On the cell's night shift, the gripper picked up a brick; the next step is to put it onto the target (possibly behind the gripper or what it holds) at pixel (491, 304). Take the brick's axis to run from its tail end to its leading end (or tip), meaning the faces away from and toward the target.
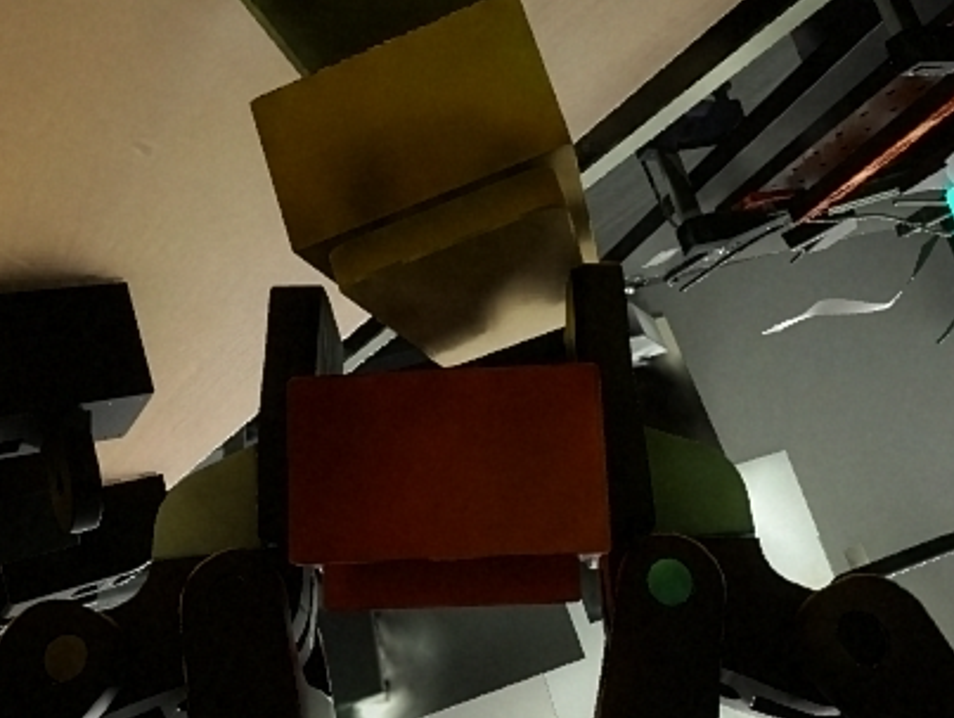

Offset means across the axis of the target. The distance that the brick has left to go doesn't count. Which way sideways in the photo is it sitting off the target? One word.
left
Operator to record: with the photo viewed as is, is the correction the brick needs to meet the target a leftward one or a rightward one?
Rightward
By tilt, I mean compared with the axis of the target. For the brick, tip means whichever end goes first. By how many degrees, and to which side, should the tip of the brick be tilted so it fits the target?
15° to the left
